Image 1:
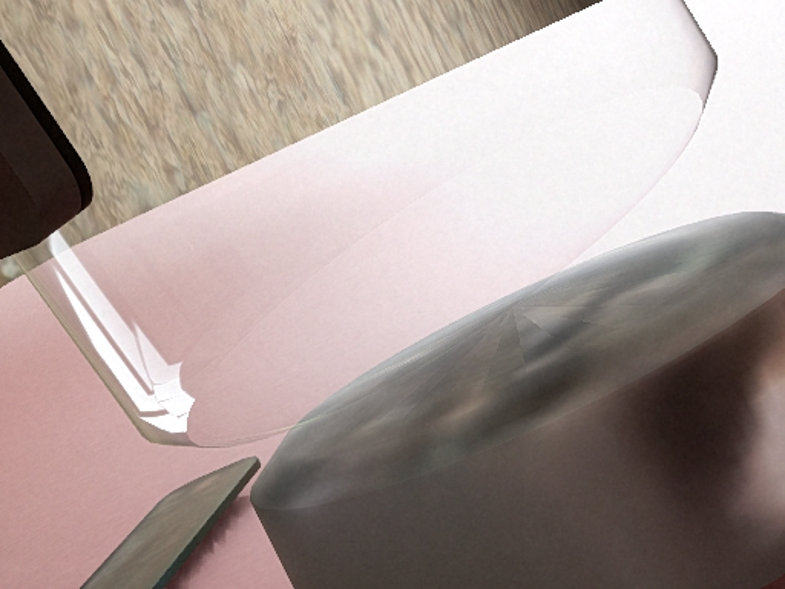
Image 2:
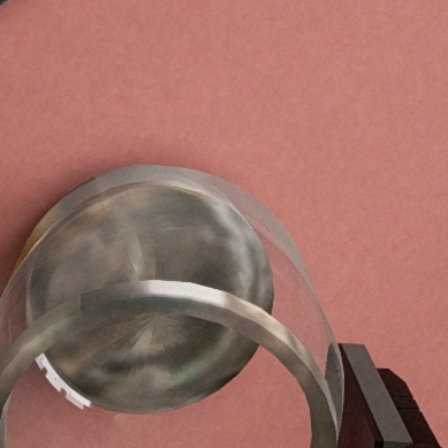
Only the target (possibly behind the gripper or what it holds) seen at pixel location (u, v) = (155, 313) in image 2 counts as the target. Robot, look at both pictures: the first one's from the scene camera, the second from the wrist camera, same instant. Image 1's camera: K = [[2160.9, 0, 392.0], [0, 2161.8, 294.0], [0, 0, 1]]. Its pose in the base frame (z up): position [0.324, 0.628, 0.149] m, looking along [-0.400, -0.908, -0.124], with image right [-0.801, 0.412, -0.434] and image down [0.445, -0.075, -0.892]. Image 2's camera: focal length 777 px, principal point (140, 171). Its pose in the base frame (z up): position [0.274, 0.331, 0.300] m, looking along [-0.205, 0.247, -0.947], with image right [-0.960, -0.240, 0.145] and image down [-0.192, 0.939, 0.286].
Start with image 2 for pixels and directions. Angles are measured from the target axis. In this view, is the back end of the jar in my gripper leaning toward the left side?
Yes

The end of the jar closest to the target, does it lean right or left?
It leans right.

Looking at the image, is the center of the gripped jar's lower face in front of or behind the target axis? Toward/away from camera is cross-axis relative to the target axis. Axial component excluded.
In front
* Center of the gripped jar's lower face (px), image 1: (438, 259)
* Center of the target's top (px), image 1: (511, 311)
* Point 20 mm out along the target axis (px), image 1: (432, 147)
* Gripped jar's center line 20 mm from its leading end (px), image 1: (339, 112)
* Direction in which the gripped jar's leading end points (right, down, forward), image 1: [0.55, 0.81, 0.23]
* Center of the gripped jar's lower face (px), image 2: (160, 302)
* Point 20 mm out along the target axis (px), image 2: (168, 350)
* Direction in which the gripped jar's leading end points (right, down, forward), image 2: [0.03, -0.29, 0.96]
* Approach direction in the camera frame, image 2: [-0.14, -0.29, 0.95]
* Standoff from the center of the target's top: 8.0 mm
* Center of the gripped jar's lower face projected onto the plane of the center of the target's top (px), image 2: (155, 289)
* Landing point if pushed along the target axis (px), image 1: (469, 323)

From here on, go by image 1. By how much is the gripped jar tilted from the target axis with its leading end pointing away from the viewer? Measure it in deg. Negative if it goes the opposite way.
7

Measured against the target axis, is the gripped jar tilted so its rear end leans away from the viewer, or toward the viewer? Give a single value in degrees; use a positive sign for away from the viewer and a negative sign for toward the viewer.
-7
